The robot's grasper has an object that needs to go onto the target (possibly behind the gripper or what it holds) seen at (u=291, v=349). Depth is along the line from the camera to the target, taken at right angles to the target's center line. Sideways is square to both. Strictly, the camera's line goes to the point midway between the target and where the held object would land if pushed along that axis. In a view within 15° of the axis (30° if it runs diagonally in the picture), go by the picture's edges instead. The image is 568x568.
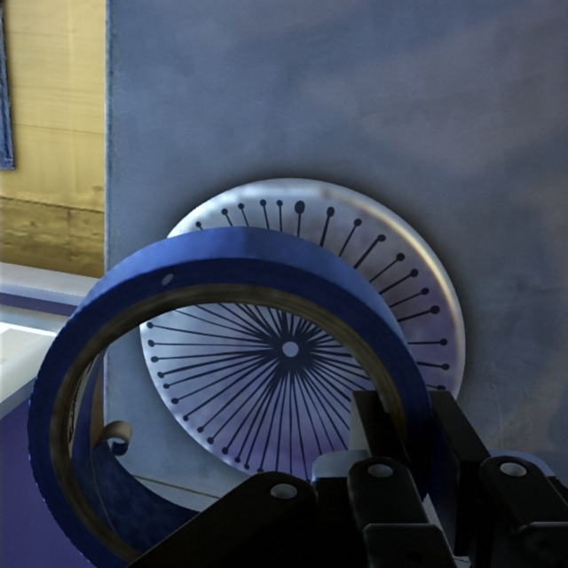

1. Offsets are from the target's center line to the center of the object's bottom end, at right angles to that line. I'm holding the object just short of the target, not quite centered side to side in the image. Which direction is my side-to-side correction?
Rightward.
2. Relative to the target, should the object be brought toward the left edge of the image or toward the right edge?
It should be brought toward the right edge.
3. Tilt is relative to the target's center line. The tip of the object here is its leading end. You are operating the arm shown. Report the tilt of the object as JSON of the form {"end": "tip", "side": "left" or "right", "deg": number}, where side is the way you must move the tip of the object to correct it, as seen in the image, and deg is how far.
{"end": "tip", "side": "right", "deg": 14}
